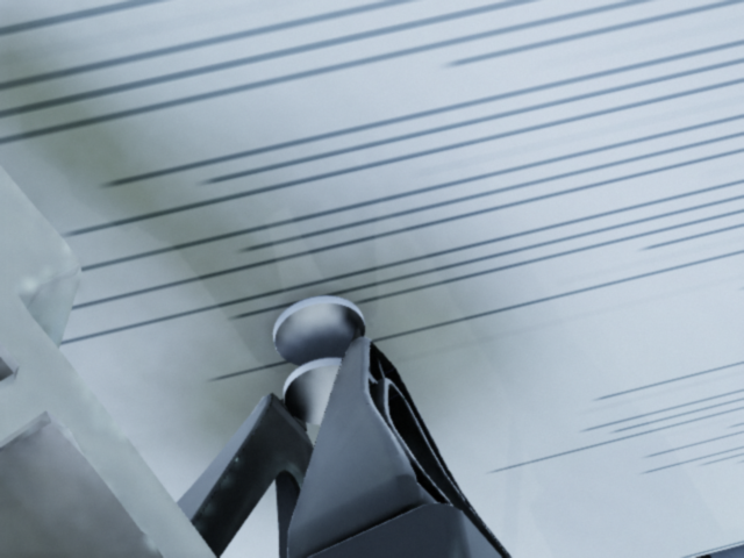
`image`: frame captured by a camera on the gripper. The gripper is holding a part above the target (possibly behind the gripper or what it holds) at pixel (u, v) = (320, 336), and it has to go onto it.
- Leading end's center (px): (328, 385)
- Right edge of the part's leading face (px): (372, 377)
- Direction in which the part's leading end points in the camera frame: [-0.13, -0.66, 0.74]
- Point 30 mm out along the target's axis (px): (346, 449)
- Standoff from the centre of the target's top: 4 mm
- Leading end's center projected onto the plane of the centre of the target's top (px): (325, 372)

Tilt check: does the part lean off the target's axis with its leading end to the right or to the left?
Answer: Right

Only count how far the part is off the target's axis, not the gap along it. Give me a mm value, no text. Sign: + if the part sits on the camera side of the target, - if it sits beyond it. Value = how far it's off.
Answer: -12

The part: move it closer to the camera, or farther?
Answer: Closer

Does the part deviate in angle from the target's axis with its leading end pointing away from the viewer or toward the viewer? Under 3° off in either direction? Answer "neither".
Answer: neither

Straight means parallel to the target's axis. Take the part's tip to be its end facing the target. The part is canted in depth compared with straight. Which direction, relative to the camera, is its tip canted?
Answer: Away from the camera
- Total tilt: 5°
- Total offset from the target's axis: 12 mm
